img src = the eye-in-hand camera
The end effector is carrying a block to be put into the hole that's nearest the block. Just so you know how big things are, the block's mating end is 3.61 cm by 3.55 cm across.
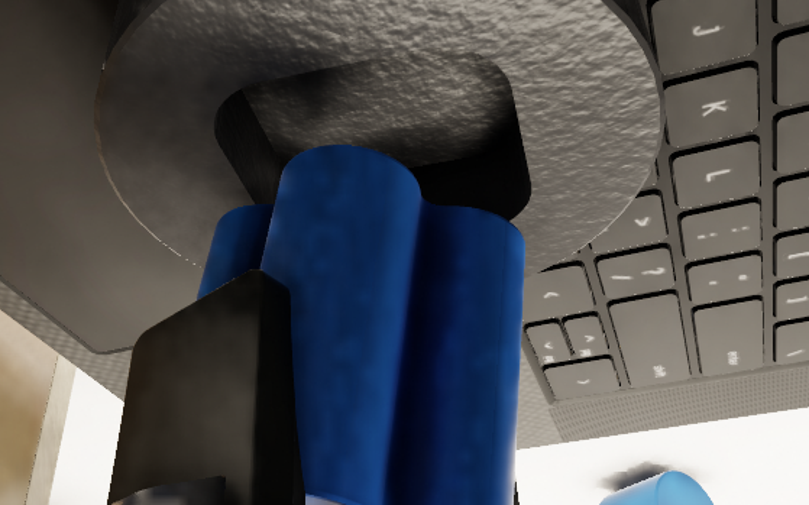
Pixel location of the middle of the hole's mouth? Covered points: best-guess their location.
[380, 165]
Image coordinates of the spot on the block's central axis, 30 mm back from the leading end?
[334, 451]
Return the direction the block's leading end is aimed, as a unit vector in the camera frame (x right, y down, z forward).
[0.12, -0.83, 0.54]
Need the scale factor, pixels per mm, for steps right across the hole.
7.0
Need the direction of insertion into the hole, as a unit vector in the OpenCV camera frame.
[-0.01, -0.80, 0.61]
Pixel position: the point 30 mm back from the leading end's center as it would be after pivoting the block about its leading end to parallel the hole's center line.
[369, 447]
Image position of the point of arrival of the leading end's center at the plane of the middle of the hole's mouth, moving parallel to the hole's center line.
[366, 178]
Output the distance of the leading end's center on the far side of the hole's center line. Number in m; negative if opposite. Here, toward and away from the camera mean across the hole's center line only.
0.0030
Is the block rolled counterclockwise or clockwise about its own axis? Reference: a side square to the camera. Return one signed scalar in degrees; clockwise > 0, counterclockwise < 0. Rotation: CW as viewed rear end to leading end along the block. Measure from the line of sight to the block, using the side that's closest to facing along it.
31.0
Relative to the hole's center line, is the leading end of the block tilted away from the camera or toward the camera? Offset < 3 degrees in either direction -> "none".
toward
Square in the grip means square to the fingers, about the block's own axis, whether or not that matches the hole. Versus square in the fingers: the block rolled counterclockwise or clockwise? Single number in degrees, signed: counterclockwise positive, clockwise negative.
14.2
